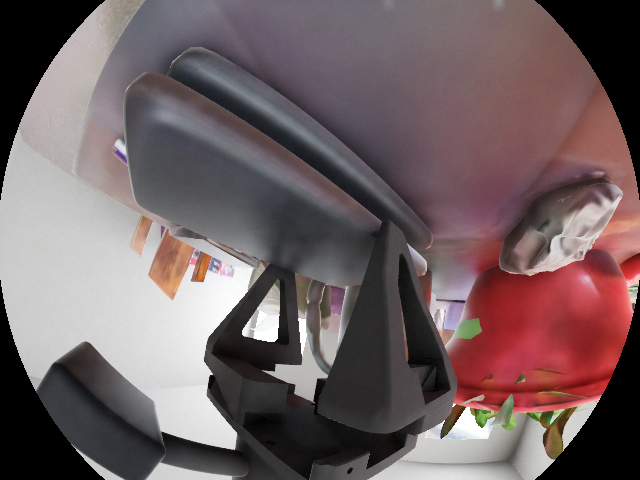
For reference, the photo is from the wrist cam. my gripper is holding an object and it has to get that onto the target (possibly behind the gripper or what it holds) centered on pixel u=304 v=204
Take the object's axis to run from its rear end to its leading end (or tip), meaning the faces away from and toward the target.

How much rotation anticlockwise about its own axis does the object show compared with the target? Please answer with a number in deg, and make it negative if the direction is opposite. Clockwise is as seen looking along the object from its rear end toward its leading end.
0
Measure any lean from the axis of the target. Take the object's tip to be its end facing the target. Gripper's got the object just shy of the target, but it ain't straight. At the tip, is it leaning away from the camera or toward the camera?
Away
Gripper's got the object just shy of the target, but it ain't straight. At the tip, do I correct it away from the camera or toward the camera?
Toward
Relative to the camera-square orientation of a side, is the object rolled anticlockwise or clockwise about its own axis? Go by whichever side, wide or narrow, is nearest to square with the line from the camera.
clockwise
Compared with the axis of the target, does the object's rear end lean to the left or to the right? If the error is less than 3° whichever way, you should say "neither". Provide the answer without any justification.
neither
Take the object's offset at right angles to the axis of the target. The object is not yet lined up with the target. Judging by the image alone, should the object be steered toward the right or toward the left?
Toward the right
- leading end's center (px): [285, 223]
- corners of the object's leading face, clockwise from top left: [149, 63], [428, 260], [335, 277], [134, 185]
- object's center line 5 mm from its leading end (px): [283, 231]
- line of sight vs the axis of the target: 64°
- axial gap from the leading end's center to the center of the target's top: 13 mm
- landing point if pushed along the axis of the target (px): [291, 201]
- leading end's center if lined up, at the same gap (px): [298, 226]
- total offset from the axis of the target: 7 mm
